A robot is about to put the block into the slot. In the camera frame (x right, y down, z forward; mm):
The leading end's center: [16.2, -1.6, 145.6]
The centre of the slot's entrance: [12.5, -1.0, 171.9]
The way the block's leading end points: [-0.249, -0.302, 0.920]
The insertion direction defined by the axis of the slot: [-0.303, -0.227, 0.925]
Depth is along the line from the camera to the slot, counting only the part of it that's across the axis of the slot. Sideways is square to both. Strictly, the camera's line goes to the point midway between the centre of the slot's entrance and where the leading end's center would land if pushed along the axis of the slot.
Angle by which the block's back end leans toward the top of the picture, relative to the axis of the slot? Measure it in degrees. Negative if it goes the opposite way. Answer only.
-5
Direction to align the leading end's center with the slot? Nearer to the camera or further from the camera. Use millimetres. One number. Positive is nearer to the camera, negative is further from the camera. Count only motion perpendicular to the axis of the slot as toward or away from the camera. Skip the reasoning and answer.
-7.2
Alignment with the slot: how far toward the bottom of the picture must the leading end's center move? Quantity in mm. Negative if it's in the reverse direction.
3.7
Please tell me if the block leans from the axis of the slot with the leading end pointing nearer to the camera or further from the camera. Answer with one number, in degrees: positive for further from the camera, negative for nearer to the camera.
0
